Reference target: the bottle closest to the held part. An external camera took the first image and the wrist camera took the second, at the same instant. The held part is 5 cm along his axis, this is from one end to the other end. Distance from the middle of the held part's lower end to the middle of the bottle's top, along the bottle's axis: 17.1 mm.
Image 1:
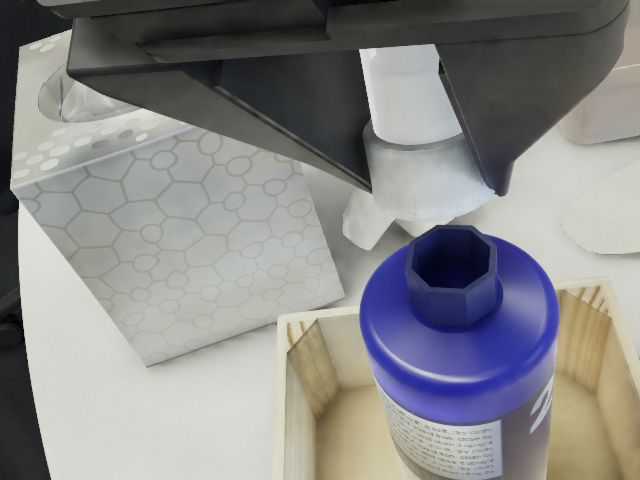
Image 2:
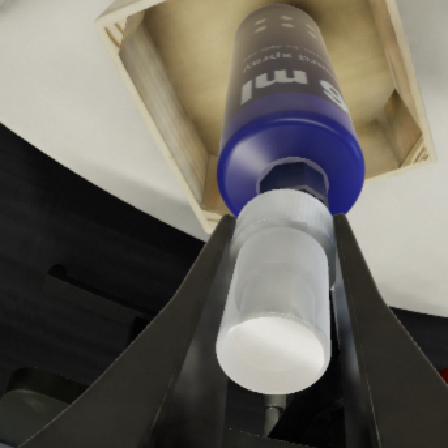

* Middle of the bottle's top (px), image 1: (450, 257)
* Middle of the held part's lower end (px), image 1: (434, 187)
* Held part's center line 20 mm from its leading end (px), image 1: (423, 105)
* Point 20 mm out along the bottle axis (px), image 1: (444, 198)
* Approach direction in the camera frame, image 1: [0.20, 0.65, 0.73]
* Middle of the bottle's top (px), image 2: (295, 214)
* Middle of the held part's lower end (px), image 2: (285, 236)
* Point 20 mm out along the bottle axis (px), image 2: (299, 258)
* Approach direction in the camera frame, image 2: [-0.02, -0.49, 0.87]
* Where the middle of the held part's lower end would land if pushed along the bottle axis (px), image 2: (282, 199)
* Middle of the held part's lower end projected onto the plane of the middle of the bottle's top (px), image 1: (440, 237)
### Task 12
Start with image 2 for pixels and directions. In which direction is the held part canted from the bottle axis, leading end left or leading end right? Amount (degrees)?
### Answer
4° right
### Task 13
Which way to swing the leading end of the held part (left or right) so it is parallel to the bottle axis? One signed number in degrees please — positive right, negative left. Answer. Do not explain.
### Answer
-4
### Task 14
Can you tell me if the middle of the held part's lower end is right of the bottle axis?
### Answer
No
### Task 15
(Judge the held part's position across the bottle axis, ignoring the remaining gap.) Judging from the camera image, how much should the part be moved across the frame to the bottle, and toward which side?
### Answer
3 mm toward the right
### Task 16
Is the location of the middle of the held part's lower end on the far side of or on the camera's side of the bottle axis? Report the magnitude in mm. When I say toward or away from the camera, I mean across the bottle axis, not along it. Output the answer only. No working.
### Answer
6 mm to the camera's side
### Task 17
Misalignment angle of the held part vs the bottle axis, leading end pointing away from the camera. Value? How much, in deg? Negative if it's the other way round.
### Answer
13
